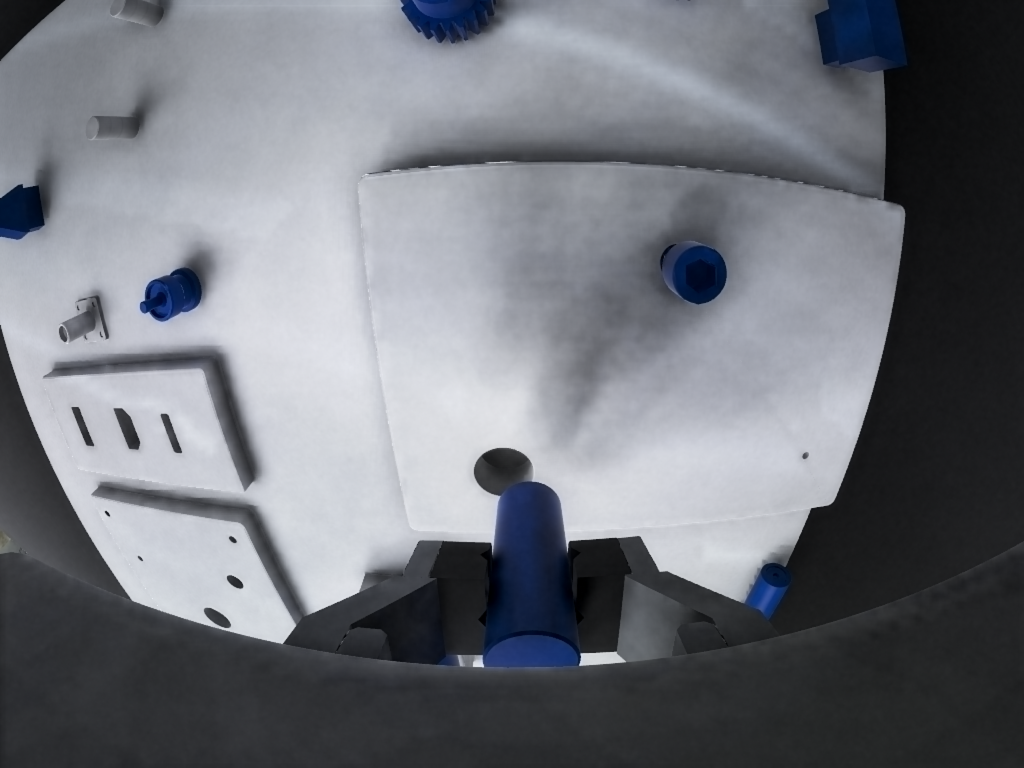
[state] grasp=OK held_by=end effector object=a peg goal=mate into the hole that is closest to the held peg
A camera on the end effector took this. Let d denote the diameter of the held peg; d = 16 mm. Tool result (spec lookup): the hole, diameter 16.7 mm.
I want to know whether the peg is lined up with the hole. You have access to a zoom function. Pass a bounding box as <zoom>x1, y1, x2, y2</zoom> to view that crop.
<zoom>340, 390, 690, 740</zoom>
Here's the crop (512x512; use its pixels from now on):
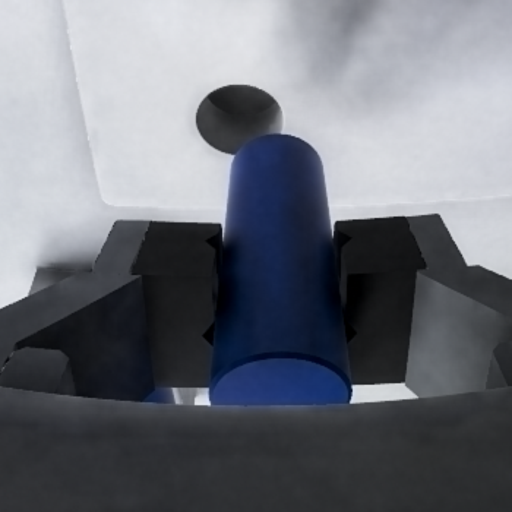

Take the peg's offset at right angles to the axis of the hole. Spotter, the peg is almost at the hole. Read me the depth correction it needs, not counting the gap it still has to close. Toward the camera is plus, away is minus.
-1 mm

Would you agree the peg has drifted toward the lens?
Yes
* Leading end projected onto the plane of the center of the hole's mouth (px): [276, 118]

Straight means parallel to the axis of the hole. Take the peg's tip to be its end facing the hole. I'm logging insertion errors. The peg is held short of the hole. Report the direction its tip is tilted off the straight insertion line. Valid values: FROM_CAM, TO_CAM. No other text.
FROM_CAM

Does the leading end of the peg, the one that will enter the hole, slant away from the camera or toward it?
away
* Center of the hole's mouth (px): [239, 121]
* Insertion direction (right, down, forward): [0.02, -0.42, 0.91]
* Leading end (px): [276, 172]
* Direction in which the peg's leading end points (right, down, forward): [0.02, -0.29, 0.96]
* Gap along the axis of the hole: 16 mm
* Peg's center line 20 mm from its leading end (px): [278, 244]
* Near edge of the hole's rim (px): [240, 84]
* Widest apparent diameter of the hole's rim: 87 px
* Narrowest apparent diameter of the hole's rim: 70 px
